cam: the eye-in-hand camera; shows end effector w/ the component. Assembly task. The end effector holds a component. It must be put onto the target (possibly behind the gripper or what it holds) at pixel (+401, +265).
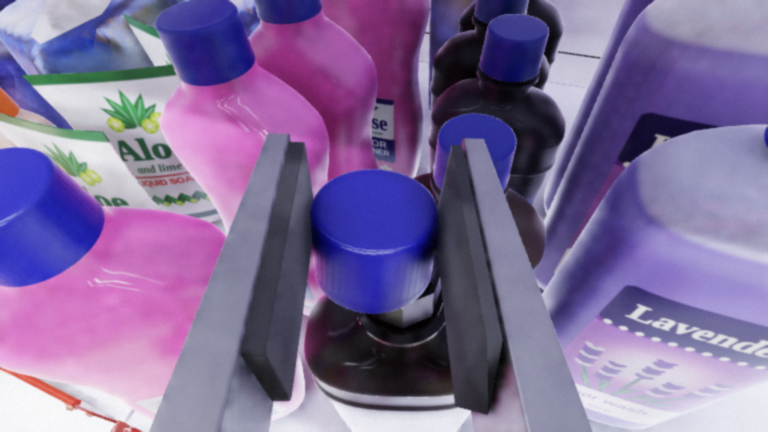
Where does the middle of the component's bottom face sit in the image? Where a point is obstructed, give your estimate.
[373, 263]

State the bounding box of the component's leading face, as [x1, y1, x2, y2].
[313, 222, 431, 314]

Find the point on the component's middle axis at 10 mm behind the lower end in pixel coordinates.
[374, 234]

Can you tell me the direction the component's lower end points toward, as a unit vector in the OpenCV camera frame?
[-0.04, 0.73, 0.68]

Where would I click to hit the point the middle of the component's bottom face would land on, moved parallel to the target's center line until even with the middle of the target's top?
[375, 284]

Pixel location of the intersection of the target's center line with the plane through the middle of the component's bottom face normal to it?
[401, 243]

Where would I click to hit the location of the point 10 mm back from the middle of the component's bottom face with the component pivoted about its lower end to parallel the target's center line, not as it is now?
[370, 239]

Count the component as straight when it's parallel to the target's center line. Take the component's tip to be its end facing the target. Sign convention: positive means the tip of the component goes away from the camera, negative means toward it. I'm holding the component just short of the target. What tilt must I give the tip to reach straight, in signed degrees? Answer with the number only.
7.9

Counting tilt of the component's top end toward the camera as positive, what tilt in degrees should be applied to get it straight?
7.9°

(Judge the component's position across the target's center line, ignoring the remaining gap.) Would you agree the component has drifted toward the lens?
Yes

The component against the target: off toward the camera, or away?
toward the camera

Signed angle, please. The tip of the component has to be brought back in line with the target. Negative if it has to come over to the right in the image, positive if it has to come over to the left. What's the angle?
-5.0°

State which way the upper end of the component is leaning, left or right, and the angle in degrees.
Right, 5.0 degrees
